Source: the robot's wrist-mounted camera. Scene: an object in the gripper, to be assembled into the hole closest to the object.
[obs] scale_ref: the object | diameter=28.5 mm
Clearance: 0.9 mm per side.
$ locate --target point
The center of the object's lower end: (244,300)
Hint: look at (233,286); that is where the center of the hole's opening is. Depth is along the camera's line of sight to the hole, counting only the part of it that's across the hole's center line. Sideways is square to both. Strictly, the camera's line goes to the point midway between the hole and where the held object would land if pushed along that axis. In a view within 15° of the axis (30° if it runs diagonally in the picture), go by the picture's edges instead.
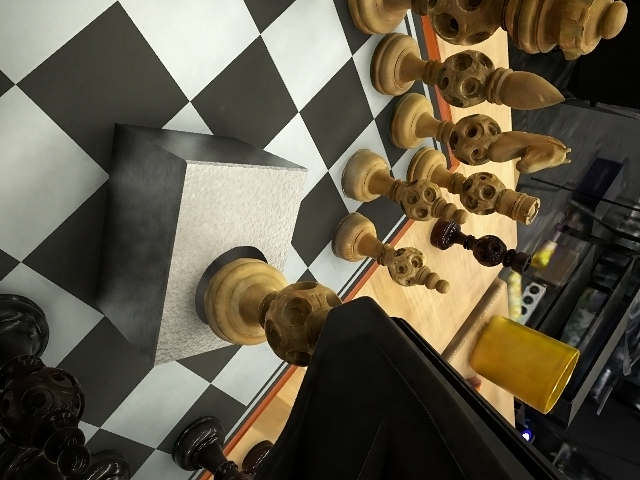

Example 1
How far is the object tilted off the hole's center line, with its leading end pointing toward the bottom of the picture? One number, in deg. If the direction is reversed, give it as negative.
+8
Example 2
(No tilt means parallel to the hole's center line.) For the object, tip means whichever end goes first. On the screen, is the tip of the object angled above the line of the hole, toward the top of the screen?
No
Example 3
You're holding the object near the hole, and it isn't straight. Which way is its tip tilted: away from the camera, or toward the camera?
away
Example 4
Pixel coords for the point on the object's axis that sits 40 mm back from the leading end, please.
(303,319)
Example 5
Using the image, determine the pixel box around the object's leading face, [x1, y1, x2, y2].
[203, 258, 282, 343]
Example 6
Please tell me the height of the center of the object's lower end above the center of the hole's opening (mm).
7.0 mm
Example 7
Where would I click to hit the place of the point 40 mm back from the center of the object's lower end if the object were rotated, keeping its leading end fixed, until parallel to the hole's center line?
(329,365)
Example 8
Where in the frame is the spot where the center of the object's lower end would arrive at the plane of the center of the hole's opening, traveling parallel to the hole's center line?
(232,291)
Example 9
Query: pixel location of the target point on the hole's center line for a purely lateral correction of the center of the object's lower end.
(246,296)
